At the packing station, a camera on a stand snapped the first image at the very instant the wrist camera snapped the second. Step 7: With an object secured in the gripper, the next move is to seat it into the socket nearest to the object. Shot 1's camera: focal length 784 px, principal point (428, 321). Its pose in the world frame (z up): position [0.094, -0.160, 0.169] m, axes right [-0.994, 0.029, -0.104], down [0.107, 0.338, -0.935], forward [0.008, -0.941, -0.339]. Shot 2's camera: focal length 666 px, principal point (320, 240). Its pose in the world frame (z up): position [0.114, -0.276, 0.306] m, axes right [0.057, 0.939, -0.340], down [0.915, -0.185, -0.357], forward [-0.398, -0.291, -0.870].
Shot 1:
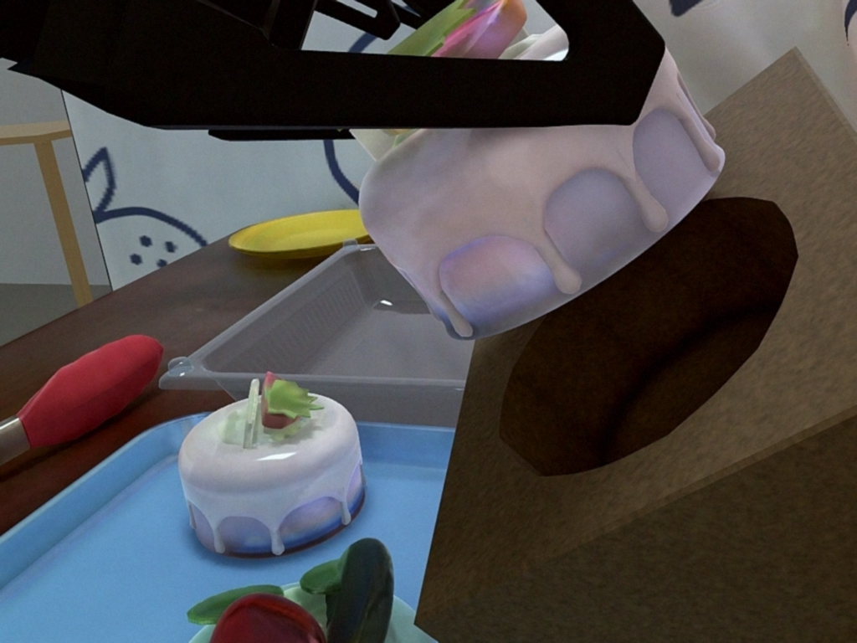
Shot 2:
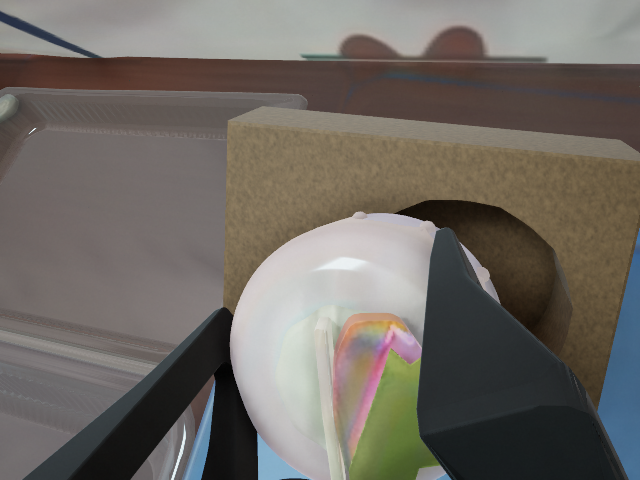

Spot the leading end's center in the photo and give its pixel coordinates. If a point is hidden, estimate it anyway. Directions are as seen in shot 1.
(575, 240)

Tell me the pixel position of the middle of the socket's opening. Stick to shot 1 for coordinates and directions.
(629, 327)

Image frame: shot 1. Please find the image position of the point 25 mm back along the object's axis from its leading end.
(508, 141)

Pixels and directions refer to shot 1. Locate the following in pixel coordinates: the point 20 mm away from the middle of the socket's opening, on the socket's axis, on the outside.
(561, 259)

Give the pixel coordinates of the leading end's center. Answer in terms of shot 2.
(384, 329)

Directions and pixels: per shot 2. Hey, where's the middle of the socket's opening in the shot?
(449, 311)

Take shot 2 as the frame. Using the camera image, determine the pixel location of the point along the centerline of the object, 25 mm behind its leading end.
(360, 357)

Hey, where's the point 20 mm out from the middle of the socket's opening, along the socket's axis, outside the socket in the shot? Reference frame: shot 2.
(449, 341)

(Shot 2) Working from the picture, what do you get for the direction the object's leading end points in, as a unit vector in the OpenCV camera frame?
[0.32, -0.16, 0.93]

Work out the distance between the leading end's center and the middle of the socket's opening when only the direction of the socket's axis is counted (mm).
14.0

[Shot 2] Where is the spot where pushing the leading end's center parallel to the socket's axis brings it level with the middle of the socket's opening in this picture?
(388, 309)

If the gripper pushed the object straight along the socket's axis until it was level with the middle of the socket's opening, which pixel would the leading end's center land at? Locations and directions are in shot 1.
(618, 284)

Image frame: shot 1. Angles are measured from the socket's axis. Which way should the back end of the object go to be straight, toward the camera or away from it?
Toward the camera, by 5.8°.

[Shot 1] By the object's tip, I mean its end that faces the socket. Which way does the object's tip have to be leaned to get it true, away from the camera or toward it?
Away

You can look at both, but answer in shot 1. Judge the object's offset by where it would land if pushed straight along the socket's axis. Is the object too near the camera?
No

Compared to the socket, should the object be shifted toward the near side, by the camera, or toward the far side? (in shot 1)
Toward the near side, 17.7 mm.

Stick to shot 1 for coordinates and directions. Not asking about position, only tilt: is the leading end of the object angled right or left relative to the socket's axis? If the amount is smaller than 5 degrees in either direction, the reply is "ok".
Left

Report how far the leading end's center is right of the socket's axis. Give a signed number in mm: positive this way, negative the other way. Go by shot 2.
-18.2

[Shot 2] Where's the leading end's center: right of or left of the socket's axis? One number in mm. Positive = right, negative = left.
-18.2
